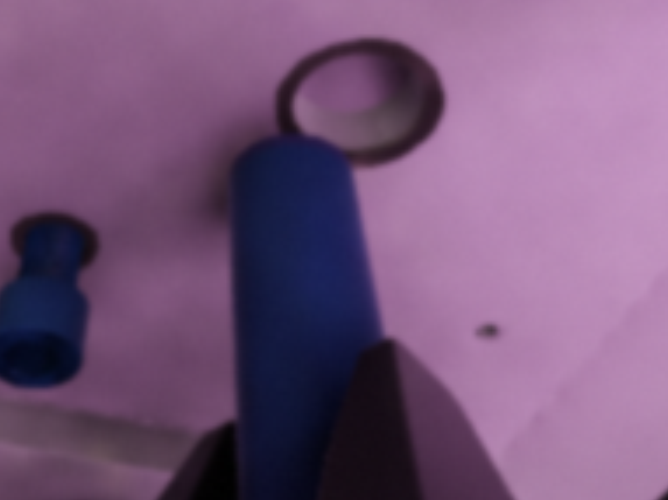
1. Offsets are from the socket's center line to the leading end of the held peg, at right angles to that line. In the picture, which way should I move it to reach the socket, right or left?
right
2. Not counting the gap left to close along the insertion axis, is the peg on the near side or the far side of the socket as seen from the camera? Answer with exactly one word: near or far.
far
